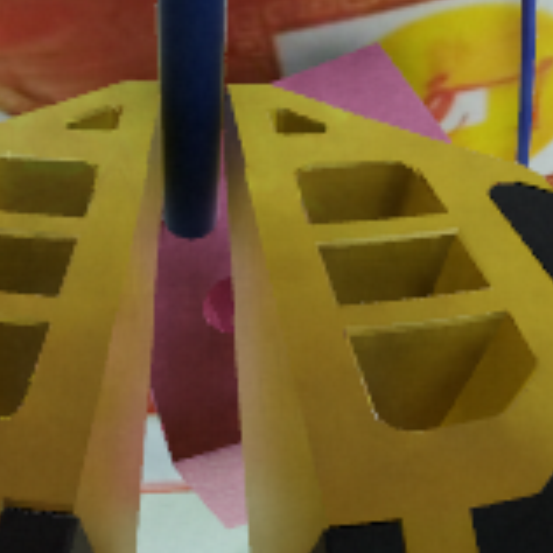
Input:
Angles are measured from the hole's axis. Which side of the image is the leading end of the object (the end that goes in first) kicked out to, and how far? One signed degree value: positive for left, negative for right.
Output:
11°

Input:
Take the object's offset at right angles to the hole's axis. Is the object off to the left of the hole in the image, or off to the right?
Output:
It's off to the left.

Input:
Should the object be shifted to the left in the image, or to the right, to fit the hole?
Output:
It should be shifted to the right.

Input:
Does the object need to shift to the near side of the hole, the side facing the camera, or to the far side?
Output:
near

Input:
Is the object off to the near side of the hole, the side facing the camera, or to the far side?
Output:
far

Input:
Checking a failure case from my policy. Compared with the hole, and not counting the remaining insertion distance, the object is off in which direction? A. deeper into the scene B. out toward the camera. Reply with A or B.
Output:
A

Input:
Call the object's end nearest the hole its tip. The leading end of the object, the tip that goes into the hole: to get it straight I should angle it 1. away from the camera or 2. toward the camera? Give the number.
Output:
2
